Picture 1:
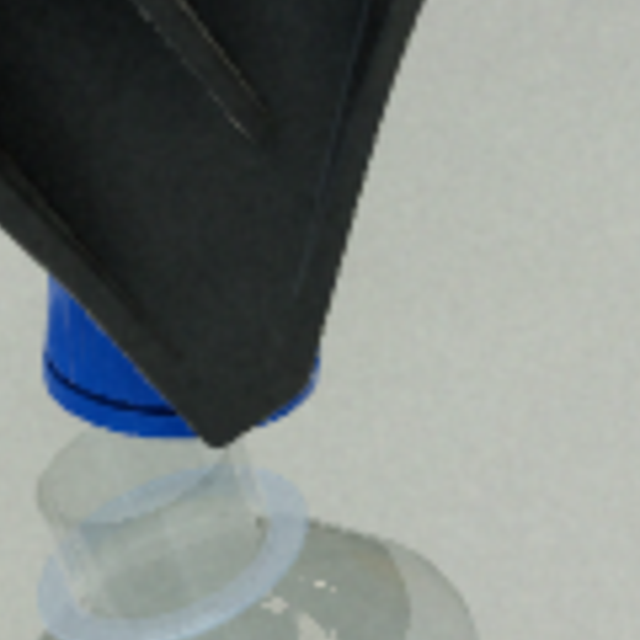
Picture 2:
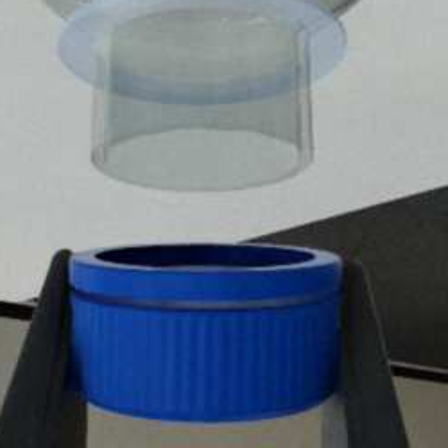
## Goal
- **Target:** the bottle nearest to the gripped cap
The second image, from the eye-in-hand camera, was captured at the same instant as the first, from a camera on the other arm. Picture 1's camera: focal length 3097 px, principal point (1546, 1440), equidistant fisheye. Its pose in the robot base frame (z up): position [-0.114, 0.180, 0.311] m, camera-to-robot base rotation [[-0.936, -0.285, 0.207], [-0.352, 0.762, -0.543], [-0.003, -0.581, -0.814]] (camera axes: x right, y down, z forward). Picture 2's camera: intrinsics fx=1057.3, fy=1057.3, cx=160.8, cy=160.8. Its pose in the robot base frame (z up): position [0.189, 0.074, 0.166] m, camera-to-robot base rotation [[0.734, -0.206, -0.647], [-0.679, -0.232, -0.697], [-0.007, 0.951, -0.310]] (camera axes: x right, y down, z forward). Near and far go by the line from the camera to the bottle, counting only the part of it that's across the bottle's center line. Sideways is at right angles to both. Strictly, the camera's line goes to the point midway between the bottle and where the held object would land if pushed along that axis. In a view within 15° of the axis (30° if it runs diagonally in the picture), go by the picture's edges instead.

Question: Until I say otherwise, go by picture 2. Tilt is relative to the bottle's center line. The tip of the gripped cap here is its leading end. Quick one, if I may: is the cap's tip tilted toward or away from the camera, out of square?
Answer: Toward
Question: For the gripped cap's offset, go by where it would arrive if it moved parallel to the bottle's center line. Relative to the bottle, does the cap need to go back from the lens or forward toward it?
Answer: Forward toward the lens, 7.8 mm.
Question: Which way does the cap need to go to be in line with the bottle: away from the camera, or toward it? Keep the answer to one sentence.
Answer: It needs to go toward the camera.
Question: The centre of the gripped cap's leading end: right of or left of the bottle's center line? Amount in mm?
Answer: Right, 0.3 mm
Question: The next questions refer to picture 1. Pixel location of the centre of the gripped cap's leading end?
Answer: (181, 371)
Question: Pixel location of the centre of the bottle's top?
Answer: (137, 463)
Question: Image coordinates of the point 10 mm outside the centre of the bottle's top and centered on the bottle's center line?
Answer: (110, 389)
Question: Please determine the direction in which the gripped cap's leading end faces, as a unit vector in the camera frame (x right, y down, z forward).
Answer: [-0.29, 0.67, 0.68]
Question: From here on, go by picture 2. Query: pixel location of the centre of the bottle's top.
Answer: (201, 161)
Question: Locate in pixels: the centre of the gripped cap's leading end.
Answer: (204, 255)
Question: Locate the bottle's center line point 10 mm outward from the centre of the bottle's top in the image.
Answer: (201, 251)
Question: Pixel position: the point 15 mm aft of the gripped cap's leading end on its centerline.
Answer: (204, 388)
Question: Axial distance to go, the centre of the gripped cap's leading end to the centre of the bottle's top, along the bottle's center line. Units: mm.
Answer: 8.6 mm
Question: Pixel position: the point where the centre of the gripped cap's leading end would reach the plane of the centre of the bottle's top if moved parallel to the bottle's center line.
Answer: (204, 182)
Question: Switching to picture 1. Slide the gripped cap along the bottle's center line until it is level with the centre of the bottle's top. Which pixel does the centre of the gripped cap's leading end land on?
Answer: (203, 435)
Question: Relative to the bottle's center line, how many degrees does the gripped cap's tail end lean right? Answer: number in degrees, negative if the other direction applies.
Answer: 19
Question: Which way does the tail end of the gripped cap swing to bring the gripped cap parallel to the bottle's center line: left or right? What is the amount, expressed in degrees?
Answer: Left, 19°
